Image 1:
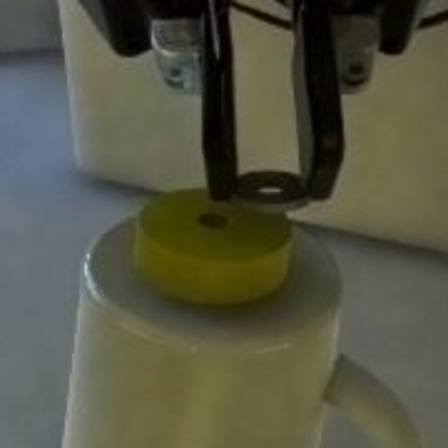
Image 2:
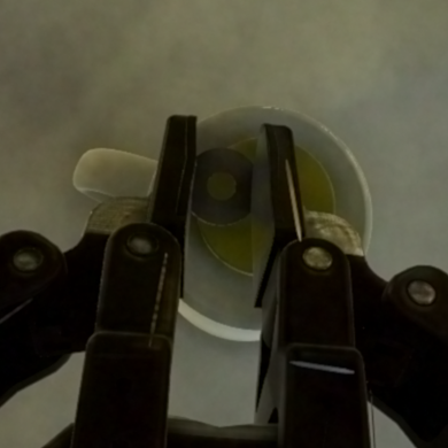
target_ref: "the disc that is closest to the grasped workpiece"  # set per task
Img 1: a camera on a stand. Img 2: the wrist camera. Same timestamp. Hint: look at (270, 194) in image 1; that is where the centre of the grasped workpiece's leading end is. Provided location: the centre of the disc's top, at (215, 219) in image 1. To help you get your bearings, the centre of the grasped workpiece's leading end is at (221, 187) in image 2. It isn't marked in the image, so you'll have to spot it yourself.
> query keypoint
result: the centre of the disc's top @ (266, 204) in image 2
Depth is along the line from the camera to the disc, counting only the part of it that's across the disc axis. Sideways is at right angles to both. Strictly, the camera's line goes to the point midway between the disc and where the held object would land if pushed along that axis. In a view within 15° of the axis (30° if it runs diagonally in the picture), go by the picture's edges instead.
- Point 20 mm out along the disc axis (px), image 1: (221, 137)
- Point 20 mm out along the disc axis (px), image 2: (271, 190)
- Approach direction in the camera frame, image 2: [0.10, 0.24, 0.96]
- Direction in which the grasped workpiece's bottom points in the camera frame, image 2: [0.02, 0.21, 0.98]
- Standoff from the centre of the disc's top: 8.3 mm
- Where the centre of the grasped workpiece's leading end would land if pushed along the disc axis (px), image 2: (221, 193)
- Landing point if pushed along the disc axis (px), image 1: (266, 228)

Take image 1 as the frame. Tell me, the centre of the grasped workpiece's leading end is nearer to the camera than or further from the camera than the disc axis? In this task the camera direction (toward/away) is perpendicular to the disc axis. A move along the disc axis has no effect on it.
Nearer

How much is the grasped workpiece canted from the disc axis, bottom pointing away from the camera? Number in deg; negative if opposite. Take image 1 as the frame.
-1
